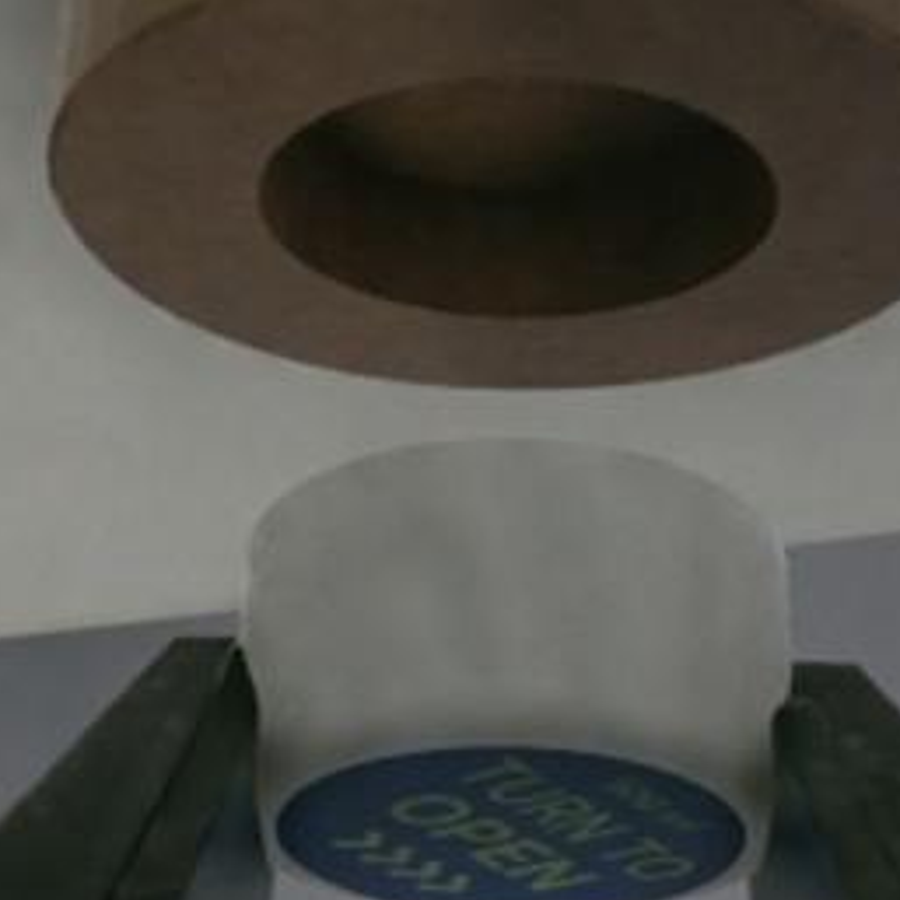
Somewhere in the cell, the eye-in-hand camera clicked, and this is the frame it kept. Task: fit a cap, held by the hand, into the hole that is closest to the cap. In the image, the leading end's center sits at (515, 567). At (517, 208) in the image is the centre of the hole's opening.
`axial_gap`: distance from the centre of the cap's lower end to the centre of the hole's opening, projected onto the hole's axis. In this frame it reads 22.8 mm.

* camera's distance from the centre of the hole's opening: 15.6 cm
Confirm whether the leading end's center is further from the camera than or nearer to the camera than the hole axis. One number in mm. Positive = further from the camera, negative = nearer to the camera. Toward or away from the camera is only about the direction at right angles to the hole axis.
-0.2
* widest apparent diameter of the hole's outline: 520 px
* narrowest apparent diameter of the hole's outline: 240 px
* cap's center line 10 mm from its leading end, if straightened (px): (513, 742)
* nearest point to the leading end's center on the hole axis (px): (513, 568)
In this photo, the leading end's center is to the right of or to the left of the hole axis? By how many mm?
right, 0.1 mm
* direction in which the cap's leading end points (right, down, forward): [0.02, -0.84, 0.55]
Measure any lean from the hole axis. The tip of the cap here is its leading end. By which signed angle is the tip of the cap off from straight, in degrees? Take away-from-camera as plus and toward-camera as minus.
+7°
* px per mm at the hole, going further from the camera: 7.7
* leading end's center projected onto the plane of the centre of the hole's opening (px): (519, 206)
